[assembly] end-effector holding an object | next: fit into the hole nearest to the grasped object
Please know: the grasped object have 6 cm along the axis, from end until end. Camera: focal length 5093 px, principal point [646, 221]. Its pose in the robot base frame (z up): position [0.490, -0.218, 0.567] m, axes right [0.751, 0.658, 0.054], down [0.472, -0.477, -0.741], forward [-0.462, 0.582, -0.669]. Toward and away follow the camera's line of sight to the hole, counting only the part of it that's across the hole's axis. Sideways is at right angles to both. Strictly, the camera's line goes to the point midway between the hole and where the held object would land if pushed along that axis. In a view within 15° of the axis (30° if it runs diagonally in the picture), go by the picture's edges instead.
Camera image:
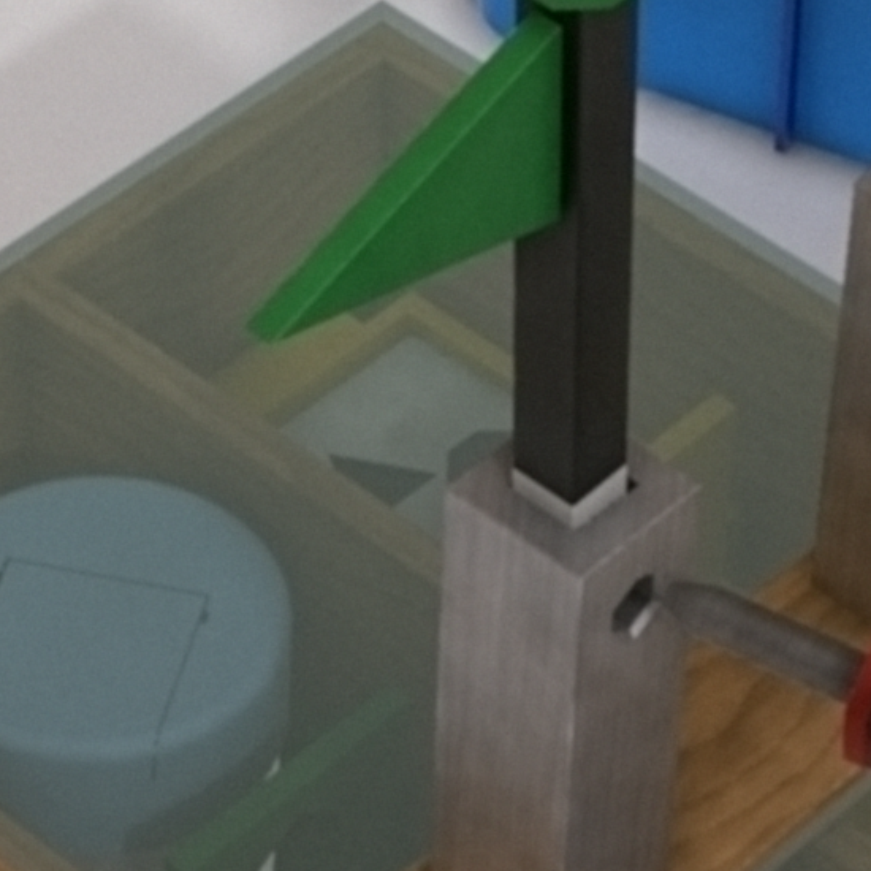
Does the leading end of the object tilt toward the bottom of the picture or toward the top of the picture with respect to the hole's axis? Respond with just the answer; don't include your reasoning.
down

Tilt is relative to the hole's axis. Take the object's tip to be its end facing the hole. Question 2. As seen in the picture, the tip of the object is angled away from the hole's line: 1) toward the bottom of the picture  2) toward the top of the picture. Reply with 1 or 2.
1

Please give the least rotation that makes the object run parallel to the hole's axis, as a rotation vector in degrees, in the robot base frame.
[0, 4, -7]
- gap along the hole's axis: 4.7 mm

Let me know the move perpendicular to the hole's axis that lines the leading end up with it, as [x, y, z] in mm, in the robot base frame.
[0.0, 0.5, -6.0]

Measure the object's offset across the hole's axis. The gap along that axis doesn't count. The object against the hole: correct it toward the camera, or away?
away
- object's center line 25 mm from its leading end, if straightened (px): [846, 713]
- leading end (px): [668, 593]

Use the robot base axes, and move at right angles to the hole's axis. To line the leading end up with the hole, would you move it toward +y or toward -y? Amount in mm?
+y, 0.5 mm
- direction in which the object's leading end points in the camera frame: [-0.83, -0.35, 0.43]
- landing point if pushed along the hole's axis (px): [636, 571]
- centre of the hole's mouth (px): [636, 607]
